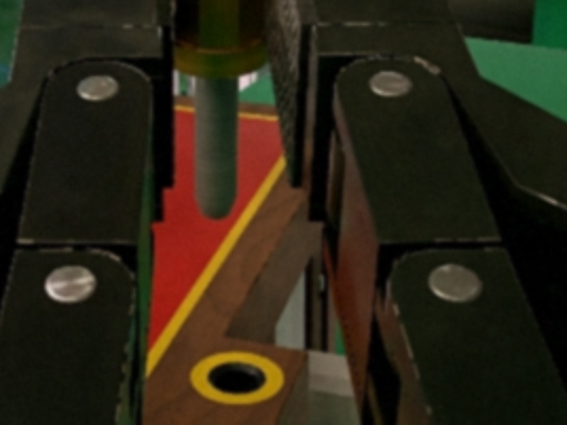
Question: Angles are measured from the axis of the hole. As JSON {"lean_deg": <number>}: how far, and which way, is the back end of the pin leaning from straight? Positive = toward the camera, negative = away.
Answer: {"lean_deg": 5}

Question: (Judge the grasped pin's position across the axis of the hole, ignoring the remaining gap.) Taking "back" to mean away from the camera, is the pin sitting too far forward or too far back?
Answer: too far back

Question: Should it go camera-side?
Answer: Yes.

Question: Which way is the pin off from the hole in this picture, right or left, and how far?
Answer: Left, 2.7 mm
